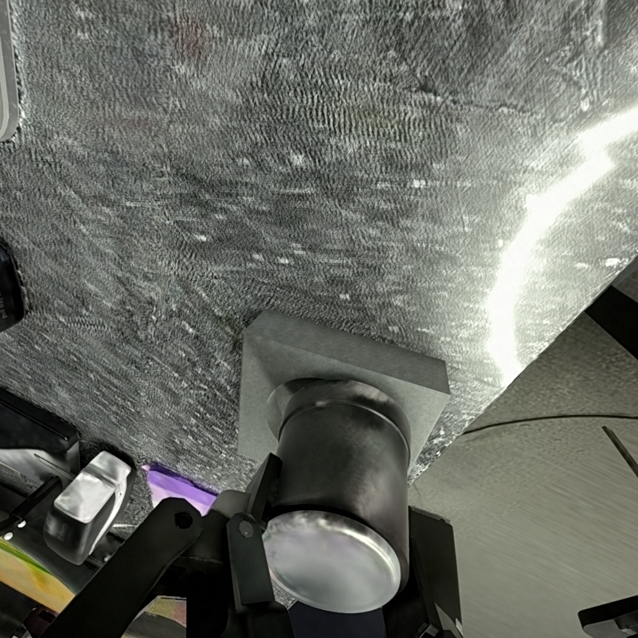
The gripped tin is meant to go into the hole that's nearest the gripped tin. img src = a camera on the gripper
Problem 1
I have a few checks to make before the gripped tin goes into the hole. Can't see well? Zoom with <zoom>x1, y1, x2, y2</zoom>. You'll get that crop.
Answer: <zoom>180, 248, 570, 638</zoom>
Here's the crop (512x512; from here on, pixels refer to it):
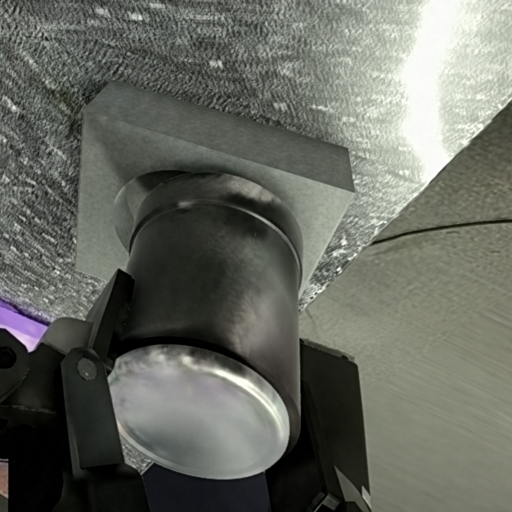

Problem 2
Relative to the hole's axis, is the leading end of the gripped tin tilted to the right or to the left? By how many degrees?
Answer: 3 degrees left

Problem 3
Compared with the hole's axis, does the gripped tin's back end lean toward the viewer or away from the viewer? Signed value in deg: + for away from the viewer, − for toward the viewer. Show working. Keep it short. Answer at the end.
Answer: If it were straight, the gripped tin would be seen about 49° from end-on
It's seen about 43° from end-on
Its back end leans 49 - 43 = 6° toward the viewer, so its leading end points away from the viewer
So: -6

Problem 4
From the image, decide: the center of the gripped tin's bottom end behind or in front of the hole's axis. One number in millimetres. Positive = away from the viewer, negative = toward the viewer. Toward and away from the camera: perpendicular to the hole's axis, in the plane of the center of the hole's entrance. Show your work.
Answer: Leading end at (215,241), hole at (187,235)
Gap along the axis ≈ 10.0 mm
Pushed straight in, it lands at (219,225)
Its miss has a component of 19.5 px toward the viewer
Scale that way ≈ 1.47 px/mm
Offset = 19.5 / 1.47 = 13.3 mm
So: -13.3

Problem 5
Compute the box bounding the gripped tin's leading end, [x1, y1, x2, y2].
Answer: [135, 171, 303, 303]

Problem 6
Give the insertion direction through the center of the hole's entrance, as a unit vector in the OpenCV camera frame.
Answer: [0.26, -0.45, 0.85]

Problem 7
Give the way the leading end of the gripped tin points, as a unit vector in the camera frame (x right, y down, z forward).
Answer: [0.19, -0.38, 0.90]

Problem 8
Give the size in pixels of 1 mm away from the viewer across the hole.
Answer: 1.4

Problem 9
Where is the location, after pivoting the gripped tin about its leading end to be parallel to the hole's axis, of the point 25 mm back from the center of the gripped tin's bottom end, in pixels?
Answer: (203,290)

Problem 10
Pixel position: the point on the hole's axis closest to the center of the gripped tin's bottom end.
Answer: (182,251)
